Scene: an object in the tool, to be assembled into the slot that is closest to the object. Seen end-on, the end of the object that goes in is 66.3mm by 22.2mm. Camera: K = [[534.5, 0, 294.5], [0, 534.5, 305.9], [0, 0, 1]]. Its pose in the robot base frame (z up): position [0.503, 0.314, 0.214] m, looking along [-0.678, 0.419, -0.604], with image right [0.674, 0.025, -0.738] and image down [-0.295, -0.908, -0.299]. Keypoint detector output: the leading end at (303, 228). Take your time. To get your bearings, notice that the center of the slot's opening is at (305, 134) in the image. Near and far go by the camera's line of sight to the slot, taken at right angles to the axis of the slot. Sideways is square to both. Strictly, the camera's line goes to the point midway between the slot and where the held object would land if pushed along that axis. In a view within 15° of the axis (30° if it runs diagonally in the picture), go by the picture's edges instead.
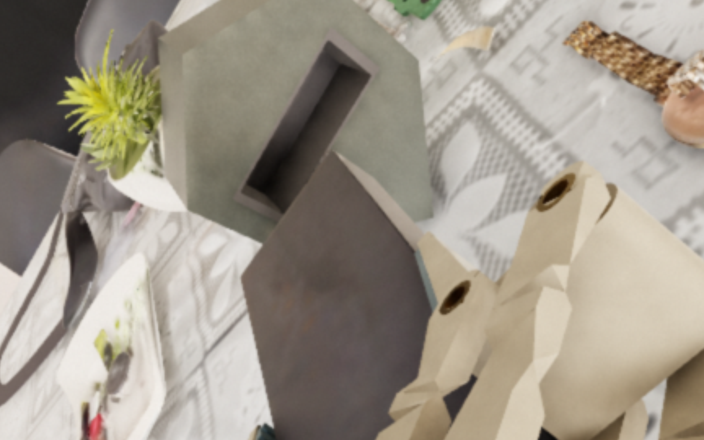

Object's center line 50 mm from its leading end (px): (334, 295)
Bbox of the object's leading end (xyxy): [239, 148, 372, 296]
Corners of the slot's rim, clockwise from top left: (328, 39), (371, 75), (285, 215), (239, 192)
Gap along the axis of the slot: 27.4 mm
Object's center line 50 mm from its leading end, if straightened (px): (364, 287)
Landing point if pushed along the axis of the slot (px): (278, 203)
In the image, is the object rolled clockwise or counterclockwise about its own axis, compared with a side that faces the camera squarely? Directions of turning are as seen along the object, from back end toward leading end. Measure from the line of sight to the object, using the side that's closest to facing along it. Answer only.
Counterclockwise
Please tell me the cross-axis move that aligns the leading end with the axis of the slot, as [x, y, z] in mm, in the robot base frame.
[24.5, 19.8, 6.9]
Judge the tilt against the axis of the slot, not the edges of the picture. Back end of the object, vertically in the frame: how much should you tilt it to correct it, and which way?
9°, up
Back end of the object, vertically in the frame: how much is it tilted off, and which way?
9°, down
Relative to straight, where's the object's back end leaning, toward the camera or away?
It's leaning toward the camera.
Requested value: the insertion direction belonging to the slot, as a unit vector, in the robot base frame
[-0.63, 0.78, 0.00]
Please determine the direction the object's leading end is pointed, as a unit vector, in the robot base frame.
[-0.50, 0.85, -0.17]
